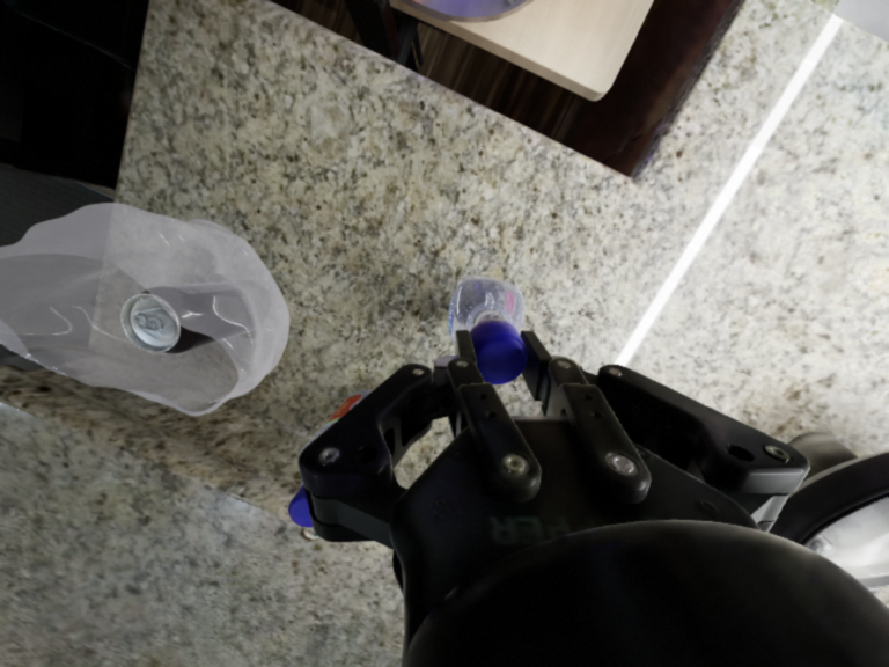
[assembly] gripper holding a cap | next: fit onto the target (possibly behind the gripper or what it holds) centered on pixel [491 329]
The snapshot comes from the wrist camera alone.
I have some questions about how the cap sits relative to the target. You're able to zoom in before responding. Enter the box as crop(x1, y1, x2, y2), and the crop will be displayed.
crop(440, 260, 560, 380)
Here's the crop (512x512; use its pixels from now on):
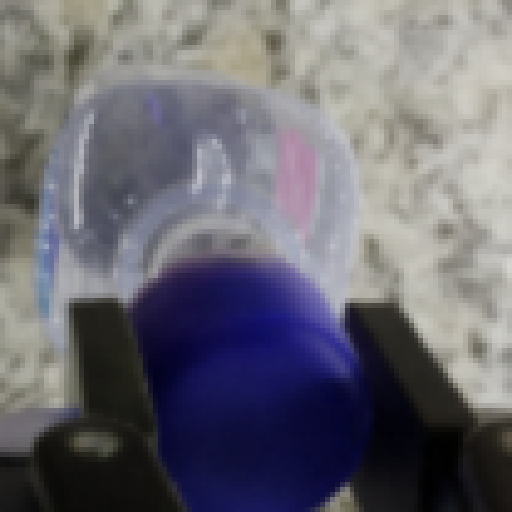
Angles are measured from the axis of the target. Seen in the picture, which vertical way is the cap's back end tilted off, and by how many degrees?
Down, 12°
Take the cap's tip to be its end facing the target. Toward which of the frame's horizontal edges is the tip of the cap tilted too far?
Toward the top edge
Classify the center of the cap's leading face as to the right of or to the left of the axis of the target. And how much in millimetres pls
3 mm left
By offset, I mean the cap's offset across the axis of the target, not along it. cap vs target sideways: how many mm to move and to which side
3 mm, right
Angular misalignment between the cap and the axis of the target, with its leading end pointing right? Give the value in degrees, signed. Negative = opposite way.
-3
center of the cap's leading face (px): [223, 356]
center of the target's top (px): [220, 295]
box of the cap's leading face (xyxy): [109, 247, 338, 456]
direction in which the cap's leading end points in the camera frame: [-0.01, -0.41, 0.91]
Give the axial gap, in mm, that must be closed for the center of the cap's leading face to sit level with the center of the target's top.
Can't tell exactly from nearly end-on: roughly 26 to 48 mm. A look from the side would help.
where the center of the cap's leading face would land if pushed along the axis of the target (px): [200, 301]
